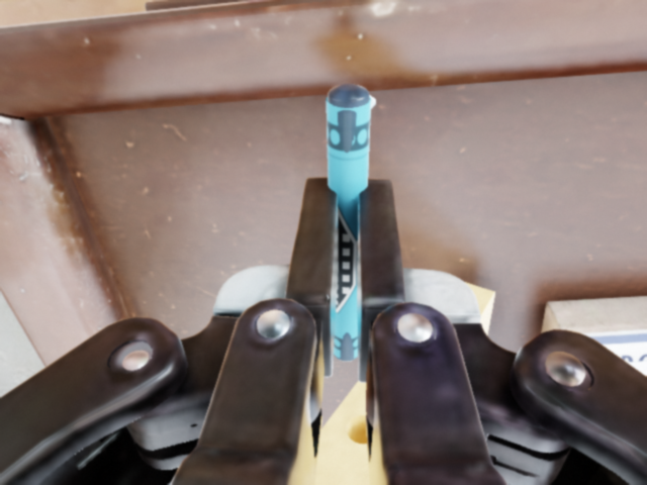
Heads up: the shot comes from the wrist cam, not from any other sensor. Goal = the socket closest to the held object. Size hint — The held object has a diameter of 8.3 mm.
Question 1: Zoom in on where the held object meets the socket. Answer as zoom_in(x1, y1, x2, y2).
zoom_in(190, 225, 450, 485)
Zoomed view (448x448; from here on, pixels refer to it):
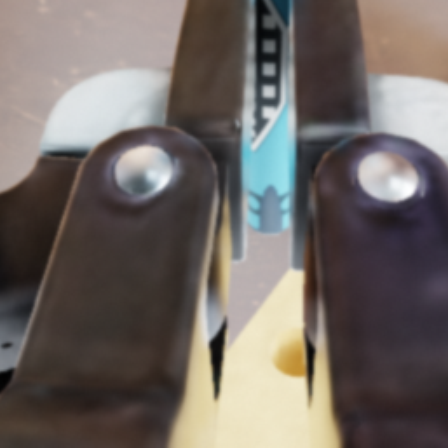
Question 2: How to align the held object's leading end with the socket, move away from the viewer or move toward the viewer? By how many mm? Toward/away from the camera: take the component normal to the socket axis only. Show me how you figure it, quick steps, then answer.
Leading end at [269, 221], socket at [297, 352]
Gap along the axis ≈ 29.3 mm
Pushed straight in, it lands at [273, 335]
Its miss has a component of 16.0 px away from the viewer
Scale that way ≈ 4.79 px/mm
Offset = 16.0 / 4.79 = 3.3 mm
Answer: 3.3 mm toward
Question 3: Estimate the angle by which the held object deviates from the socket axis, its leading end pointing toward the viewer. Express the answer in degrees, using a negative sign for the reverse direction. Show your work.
If it were straight, the held object would be seen about 44° from end-on
It's seen about 38° from end-on
Its back end leans 44 - 38 = 6° toward the viewer, so its leading end points away from the viewer
Answer: -6
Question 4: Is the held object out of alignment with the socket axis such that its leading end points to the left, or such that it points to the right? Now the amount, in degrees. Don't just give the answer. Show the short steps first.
Leading end at [269, 221]
30 mm back along its center line: [270, 86]
If it were straight, that would be at [265, 72]
The difference has a component of 5.8 px to the right
At about 7.06 px/mm, that's 5.8 / 7.06 = 0.8 mm
Its back end leans asin(0.8 / 30) = 2° that way, so its leading end points to the left
Answer: 2° left
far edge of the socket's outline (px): [296, 328]
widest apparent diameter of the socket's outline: 56 px
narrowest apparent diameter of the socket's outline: 49 px
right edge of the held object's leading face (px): [293, 221]
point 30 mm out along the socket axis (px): [296, 233]
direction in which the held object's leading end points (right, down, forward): [0.02, 0.78, 0.63]
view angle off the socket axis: 36°
